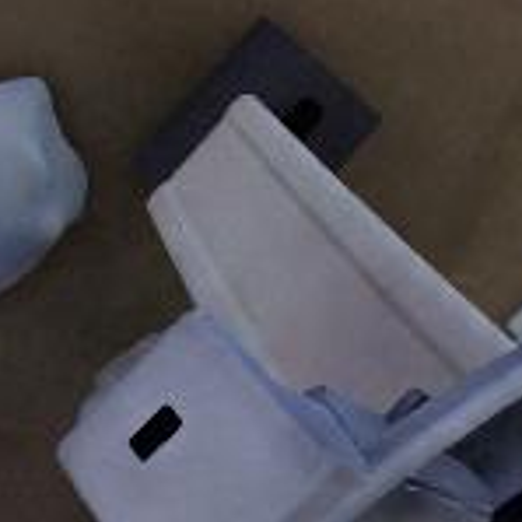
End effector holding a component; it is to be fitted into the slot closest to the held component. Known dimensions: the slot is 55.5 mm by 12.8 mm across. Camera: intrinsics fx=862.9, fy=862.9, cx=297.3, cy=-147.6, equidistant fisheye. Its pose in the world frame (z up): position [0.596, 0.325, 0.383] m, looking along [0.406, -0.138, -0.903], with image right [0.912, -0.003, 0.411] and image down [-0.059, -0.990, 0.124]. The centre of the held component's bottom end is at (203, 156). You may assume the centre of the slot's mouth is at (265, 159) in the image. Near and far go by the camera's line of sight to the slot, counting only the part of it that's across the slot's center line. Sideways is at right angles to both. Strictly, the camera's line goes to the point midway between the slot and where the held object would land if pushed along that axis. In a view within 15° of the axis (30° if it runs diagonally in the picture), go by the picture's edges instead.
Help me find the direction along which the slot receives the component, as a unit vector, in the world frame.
[0.00, 0.00, -1.00]
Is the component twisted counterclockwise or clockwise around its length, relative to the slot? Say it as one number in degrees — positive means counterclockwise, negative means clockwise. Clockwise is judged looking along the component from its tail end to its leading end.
2
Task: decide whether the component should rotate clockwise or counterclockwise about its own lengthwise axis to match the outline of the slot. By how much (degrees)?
Clockwise, 2°
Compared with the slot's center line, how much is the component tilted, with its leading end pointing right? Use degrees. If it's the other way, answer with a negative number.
1
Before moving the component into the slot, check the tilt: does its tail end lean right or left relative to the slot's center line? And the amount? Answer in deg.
Left, 1°
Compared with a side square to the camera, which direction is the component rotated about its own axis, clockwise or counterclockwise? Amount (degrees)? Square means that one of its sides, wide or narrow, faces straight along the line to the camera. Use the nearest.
Counterclockwise, 17°
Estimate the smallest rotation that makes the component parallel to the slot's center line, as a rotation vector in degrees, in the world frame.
[3, 3, 0]
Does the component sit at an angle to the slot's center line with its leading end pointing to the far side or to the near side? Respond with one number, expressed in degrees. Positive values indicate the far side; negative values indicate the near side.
4
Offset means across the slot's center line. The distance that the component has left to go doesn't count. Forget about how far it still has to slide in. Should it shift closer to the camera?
No
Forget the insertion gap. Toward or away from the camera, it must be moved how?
Away from the camera
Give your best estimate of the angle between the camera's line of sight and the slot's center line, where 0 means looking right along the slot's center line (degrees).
35°
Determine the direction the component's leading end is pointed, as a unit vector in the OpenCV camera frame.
[-0.37, -0.07, 0.93]
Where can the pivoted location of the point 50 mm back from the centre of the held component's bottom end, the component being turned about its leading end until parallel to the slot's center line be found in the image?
(260, 231)
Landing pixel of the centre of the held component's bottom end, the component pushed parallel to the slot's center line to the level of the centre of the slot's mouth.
(195, 145)
